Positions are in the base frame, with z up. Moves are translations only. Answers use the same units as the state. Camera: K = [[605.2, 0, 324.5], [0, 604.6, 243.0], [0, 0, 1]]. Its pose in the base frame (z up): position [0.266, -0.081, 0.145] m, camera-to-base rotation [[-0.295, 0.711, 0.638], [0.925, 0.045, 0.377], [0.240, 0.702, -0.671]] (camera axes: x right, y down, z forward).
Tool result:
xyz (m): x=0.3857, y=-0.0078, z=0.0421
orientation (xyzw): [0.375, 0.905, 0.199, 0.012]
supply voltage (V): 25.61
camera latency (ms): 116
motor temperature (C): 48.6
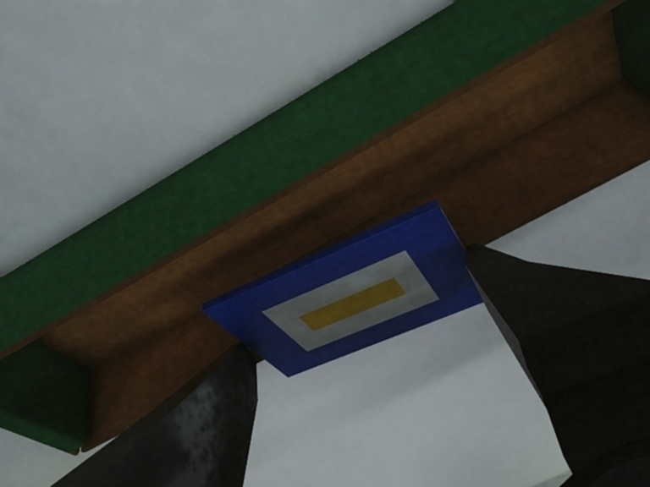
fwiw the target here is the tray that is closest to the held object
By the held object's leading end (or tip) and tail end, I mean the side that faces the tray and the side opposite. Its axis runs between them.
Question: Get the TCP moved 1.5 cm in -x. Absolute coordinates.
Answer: x=0.3707, y=-0.0078, z=0.0421
